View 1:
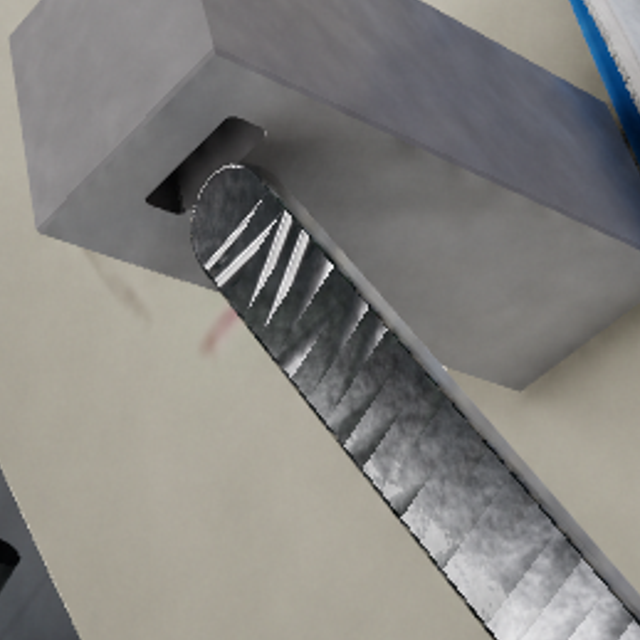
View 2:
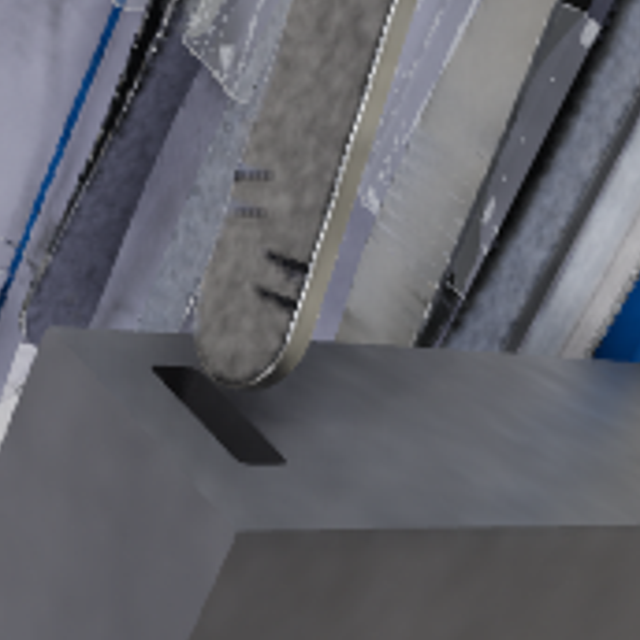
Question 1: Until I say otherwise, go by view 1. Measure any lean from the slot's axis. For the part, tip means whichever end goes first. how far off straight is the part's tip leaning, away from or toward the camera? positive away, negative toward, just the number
+6.7°

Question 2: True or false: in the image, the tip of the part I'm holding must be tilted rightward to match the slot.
True

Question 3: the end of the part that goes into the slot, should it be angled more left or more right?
right

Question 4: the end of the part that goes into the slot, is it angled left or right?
left
